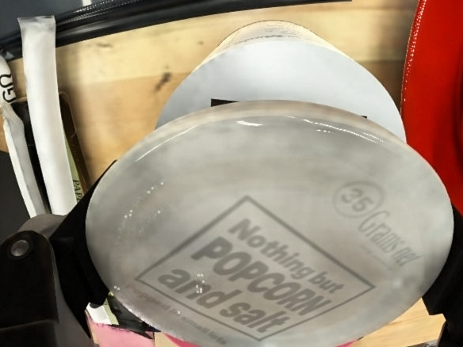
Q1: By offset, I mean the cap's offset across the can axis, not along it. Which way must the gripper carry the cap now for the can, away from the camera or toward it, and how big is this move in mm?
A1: Toward the camera, 6.6 mm.
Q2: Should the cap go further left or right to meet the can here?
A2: right
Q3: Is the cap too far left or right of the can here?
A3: left
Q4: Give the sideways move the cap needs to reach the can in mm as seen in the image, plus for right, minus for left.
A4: +3.1 mm
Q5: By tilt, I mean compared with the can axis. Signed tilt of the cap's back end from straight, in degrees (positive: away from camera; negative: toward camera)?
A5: +5°
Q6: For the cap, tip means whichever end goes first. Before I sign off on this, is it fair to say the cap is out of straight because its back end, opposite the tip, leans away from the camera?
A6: Yes
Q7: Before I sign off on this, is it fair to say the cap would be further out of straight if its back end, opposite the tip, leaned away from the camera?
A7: Yes
